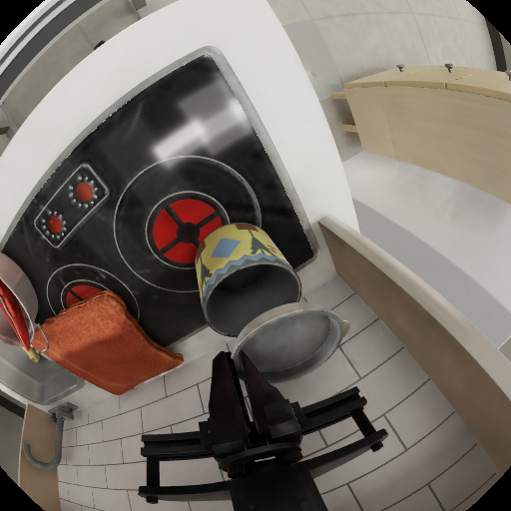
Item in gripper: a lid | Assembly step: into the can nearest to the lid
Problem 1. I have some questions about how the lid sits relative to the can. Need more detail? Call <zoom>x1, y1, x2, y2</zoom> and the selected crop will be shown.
<zoom>130, 210, 360, 440</zoom>
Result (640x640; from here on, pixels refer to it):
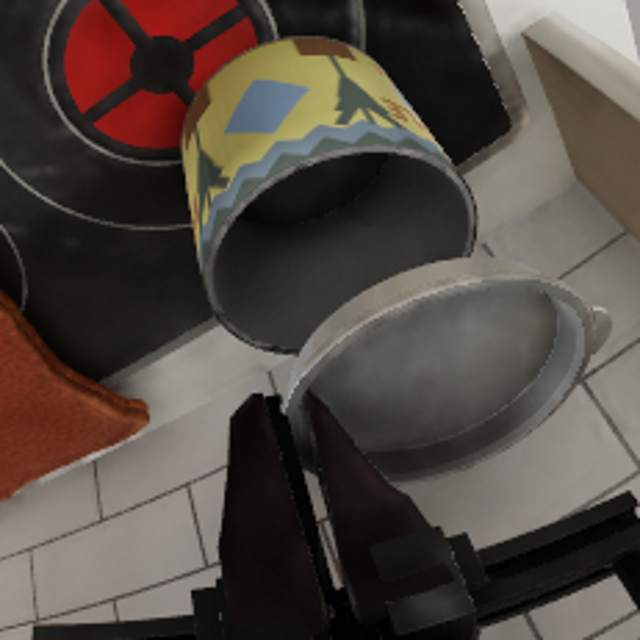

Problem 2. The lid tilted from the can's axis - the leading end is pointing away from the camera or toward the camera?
Away

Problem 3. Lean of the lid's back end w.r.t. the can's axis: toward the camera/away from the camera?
Toward

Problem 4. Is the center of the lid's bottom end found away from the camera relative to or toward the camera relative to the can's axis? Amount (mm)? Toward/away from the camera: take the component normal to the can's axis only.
Away, 10 mm

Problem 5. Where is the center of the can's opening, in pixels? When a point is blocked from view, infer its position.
[347, 264]

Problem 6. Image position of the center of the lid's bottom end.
[431, 365]

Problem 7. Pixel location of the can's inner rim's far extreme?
[381, 334]

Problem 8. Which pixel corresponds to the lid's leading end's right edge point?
[558, 305]

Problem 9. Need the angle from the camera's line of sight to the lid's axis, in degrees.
55 deg

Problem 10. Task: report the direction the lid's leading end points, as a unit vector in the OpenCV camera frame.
[-0.24, -0.47, 0.85]

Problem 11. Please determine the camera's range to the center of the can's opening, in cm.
14.0 cm

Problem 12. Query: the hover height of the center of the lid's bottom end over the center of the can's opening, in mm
26 mm

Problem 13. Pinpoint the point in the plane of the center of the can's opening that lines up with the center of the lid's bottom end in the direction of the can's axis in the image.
[387, 277]
